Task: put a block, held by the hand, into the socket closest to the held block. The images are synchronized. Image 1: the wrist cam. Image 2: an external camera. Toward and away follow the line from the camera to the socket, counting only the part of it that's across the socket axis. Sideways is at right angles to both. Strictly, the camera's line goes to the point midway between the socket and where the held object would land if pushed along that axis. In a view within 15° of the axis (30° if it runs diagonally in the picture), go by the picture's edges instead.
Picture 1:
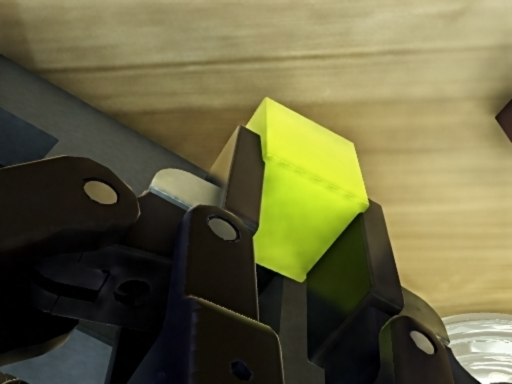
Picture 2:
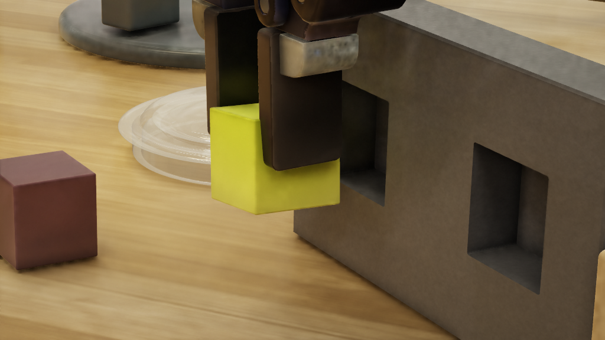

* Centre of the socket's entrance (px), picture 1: (232, 272)
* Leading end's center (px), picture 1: (254, 228)
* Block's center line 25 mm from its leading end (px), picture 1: (311, 152)
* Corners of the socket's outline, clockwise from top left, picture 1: (191, 212), (284, 264), (278, 341), (166, 283)
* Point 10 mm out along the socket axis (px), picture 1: (252, 246)
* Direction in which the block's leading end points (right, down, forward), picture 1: [-0.51, 0.70, 0.51]
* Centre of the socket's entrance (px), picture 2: (357, 140)
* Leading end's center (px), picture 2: (316, 150)
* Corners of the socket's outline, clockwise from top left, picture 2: (331, 74), (389, 101), (384, 207), (328, 175)
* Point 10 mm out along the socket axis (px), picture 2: (327, 144)
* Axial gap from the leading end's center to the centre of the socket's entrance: 14.8 mm
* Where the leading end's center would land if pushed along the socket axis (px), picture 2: (361, 143)
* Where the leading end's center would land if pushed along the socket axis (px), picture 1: (224, 267)

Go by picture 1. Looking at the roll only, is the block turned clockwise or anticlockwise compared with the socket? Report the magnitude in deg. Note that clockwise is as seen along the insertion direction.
Anticlockwise, 7°

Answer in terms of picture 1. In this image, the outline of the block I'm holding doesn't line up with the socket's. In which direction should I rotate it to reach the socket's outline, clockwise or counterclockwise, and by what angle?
Clockwise, 7°.

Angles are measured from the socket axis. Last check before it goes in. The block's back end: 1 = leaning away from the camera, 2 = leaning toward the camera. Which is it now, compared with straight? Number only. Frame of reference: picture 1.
2

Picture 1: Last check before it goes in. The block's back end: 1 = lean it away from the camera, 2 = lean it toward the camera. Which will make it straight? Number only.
1

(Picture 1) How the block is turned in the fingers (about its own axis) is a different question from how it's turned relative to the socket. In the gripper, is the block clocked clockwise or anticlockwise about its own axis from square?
Anticlockwise

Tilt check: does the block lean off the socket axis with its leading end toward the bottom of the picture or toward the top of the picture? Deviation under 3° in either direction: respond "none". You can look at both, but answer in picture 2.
none

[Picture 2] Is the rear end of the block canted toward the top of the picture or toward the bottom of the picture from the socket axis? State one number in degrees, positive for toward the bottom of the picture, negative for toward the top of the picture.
-2
